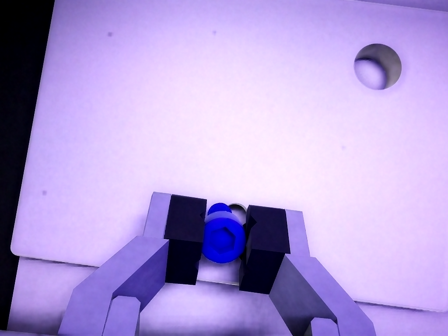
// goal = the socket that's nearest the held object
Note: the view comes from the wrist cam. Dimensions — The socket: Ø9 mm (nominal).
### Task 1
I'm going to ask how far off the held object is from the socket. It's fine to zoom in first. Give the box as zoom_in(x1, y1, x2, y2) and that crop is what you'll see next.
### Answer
zoom_in(170, 180, 270, 280)
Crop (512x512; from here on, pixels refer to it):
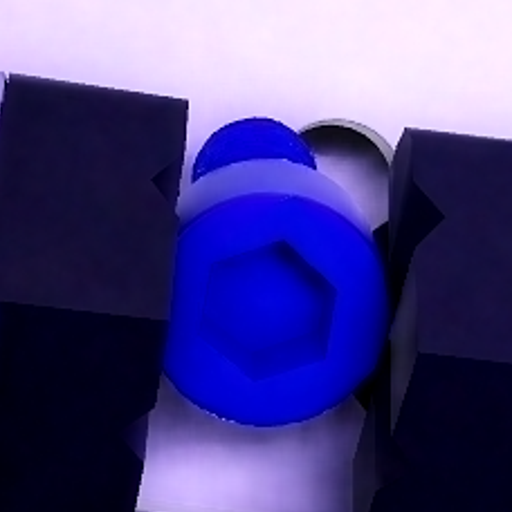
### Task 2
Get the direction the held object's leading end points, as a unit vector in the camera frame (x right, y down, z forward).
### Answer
[-0.04, -0.13, 0.99]
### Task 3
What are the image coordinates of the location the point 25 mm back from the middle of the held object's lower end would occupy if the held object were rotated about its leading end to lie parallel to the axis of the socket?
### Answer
(250, 180)
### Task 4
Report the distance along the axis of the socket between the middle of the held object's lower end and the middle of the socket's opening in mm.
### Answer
Can't tell exactly when looking along the axis: probably 0 to 7 mm. A side view would help.
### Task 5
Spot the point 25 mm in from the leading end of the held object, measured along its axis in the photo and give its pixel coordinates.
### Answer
(270, 290)
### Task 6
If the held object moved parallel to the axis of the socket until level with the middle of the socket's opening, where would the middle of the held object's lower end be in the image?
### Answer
(255, 178)
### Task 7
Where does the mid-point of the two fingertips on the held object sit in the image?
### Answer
(277, 174)
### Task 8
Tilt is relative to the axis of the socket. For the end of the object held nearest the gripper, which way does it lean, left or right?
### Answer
right
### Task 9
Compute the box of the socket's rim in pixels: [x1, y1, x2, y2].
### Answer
[268, 120, 403, 255]
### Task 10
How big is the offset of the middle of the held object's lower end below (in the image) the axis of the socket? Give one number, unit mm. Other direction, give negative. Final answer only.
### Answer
-0.7
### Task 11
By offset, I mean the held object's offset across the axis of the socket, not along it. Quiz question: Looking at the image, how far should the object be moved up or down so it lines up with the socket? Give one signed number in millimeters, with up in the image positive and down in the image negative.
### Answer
-0.7 mm
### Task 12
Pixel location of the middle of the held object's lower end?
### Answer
(254, 178)
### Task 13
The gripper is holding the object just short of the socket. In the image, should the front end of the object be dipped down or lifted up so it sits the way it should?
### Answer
down
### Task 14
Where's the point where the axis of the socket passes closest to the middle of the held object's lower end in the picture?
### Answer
(337, 188)
